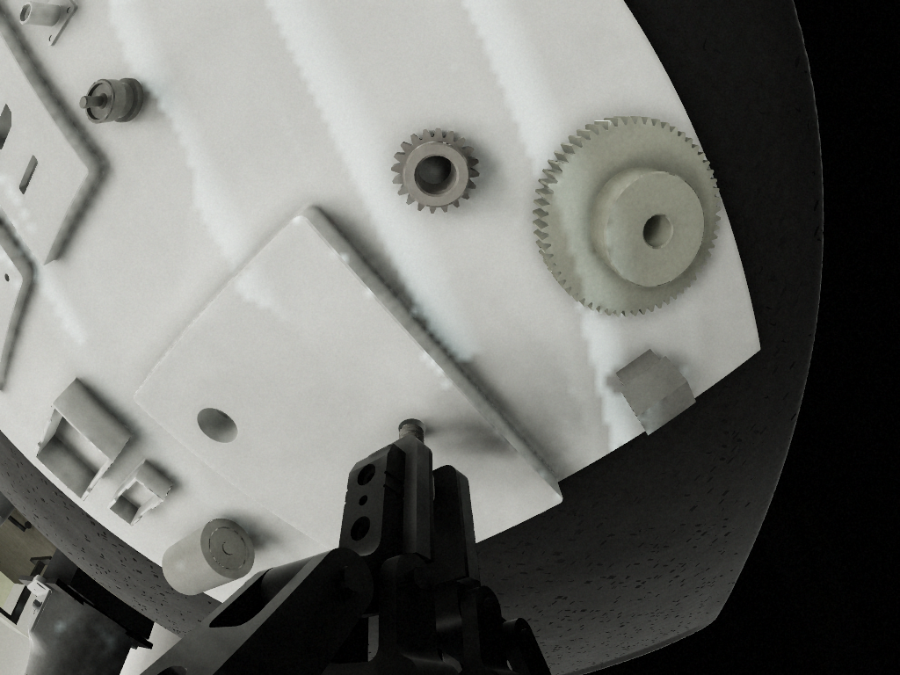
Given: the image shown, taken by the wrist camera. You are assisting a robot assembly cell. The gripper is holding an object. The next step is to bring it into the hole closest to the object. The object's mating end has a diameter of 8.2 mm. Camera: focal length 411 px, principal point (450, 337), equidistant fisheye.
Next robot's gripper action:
It's lined up and straight, so guide it straight in.
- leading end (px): (411, 431)
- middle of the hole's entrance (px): (412, 429)
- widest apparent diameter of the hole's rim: 26 px
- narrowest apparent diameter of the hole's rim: 20 px
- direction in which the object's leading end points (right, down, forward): [-0.08, -0.51, 0.86]
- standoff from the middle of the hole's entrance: 1.3 mm
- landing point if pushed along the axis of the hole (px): (411, 429)
